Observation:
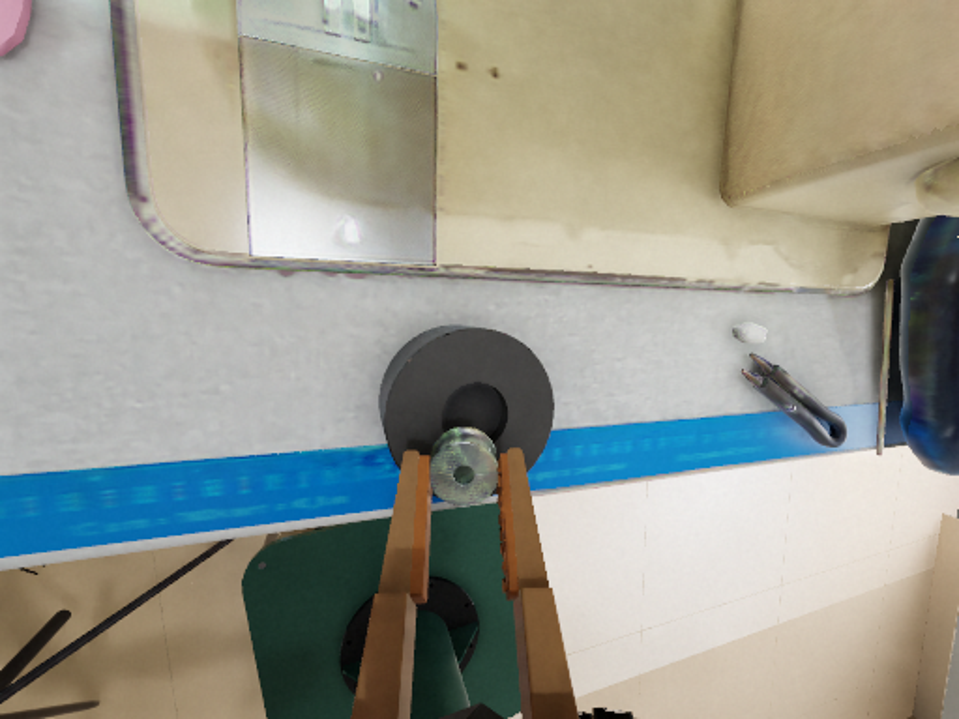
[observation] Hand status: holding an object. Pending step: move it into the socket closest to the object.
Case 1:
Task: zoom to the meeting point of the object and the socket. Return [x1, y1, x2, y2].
[340, 340, 530, 530]
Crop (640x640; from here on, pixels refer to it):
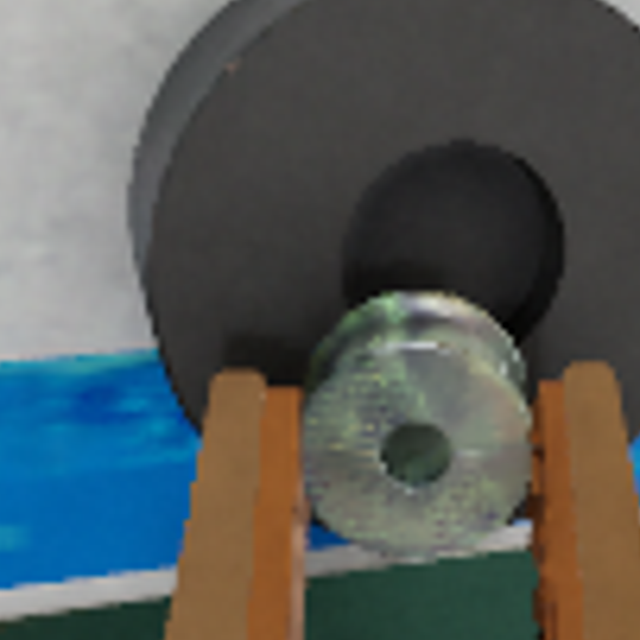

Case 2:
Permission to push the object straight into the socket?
No. Swing the object's tail end 16 degrees to the right and 7 degrees toward the top of the picture, pivoting on its leading end. Shift the object 9.3 mm to the right and 7.3 mm toward the top of the picture. Then push it straight in.

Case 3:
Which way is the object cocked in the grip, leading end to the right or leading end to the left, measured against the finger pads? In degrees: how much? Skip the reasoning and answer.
0 degrees
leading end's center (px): (415, 392)
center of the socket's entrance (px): (455, 257)
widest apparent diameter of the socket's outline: 239 px
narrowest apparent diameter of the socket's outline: 218 px
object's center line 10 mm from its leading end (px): (415, 450)
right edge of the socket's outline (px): (566, 248)
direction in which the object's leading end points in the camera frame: [-0.04, -0.25, 0.97]
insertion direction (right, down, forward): [-0.31, -0.12, 0.94]
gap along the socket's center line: 17.6 mm
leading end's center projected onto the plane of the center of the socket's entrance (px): (371, 333)
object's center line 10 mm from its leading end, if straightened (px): (447, 434)
